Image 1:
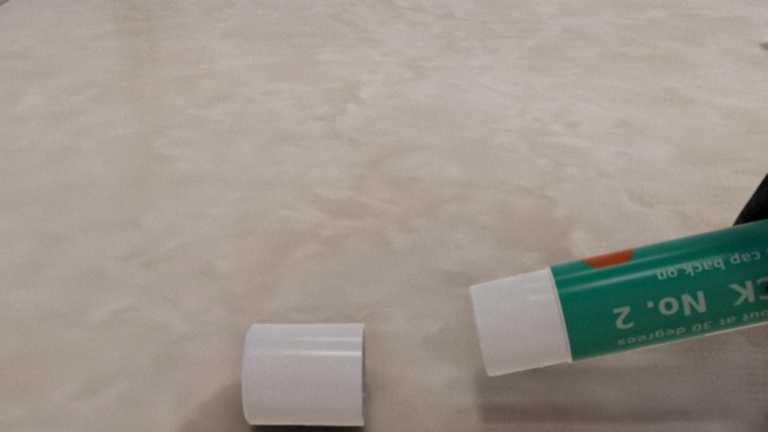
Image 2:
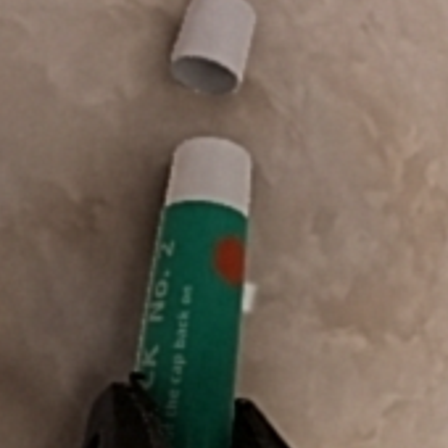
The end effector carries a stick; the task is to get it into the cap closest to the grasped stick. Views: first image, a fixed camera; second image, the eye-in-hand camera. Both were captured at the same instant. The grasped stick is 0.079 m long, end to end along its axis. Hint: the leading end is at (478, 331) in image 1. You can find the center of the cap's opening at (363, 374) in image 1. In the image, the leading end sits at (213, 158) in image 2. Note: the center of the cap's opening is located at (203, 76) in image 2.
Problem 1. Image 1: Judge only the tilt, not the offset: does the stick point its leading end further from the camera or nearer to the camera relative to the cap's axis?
Further

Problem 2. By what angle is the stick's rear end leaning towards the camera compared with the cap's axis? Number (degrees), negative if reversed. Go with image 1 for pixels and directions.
7
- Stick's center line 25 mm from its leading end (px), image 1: (606, 304)
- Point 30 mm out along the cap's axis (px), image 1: (519, 374)
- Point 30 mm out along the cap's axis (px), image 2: (172, 184)
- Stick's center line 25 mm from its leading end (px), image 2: (200, 258)
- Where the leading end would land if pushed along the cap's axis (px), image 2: (233, 77)
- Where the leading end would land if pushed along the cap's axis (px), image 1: (364, 331)

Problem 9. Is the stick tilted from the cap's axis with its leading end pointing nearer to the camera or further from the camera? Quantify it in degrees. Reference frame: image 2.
13° further

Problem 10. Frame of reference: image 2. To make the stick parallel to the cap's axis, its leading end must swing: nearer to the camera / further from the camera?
Nearer
